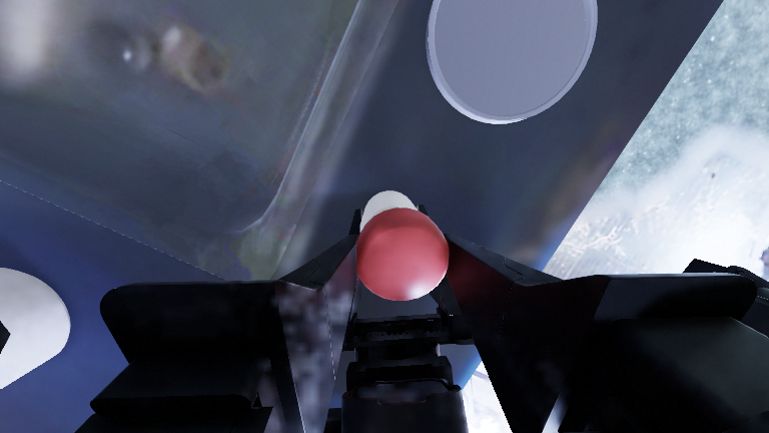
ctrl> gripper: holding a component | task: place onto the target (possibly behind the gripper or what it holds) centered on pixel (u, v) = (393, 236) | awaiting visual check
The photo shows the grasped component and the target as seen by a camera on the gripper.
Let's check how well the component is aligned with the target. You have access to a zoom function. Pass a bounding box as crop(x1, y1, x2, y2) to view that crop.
crop(330, 160, 480, 310)
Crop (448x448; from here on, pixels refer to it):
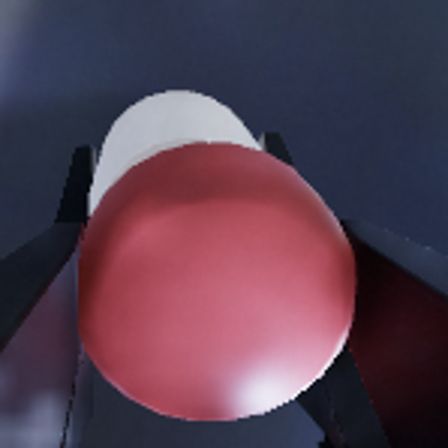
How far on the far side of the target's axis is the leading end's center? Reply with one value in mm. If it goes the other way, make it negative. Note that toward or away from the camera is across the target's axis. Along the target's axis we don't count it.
1.8
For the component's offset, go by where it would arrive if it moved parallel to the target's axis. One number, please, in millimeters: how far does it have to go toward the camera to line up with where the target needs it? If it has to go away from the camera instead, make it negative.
+1.8 mm
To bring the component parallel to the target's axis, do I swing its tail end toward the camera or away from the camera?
Toward
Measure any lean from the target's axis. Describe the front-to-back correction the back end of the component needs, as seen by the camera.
Leaning toward the camera
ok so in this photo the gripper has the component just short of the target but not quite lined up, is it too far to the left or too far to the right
too far to the right
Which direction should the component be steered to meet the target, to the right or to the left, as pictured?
It should be steered to the left.
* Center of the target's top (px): (188, 228)
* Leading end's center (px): (208, 265)
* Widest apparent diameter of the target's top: 183 px
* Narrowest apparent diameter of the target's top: 172 px
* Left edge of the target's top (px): (98, 245)
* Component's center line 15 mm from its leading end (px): (219, 310)
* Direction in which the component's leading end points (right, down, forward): [-0.04, -0.30, 0.95]
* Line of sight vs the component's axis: 26 deg
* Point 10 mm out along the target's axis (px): (190, 244)
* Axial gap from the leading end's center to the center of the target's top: 16.8 mm
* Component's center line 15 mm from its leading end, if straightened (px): (216, 300)
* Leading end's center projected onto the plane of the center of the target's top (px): (201, 235)
